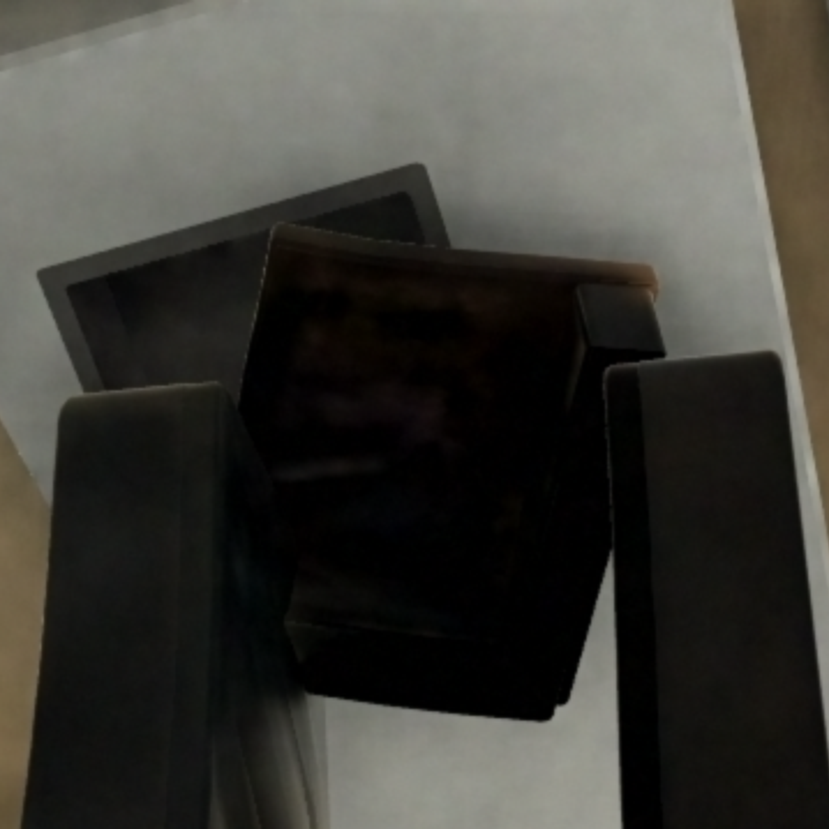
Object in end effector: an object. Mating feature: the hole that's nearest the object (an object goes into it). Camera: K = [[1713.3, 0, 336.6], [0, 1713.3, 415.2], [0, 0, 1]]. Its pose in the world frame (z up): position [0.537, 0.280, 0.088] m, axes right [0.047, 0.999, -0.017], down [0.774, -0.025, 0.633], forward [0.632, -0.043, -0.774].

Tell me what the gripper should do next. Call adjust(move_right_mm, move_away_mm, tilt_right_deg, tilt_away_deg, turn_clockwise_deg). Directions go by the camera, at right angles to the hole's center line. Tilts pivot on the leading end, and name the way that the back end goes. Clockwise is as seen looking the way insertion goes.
adjust(-6.4, 5.6, 2, 6, -24)
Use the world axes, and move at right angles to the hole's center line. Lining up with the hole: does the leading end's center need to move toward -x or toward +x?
+x
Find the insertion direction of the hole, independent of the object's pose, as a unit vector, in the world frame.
[0.00, 0.00, -1.00]
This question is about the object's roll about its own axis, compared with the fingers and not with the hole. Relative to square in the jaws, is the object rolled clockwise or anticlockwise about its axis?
Clockwise
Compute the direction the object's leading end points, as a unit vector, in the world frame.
[0.10, 0.02, -0.99]
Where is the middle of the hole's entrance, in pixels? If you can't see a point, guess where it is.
(294, 406)
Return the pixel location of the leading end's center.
(421, 432)
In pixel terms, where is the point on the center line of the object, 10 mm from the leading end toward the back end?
(420, 565)
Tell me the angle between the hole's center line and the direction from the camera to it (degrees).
39
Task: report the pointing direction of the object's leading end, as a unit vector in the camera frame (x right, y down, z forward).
[0.05, -0.55, 0.83]
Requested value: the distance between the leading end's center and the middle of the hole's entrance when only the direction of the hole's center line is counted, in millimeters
9
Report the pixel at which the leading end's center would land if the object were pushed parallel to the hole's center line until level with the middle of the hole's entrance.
(418, 323)
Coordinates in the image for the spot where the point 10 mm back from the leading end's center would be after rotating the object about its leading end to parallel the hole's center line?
(426, 583)
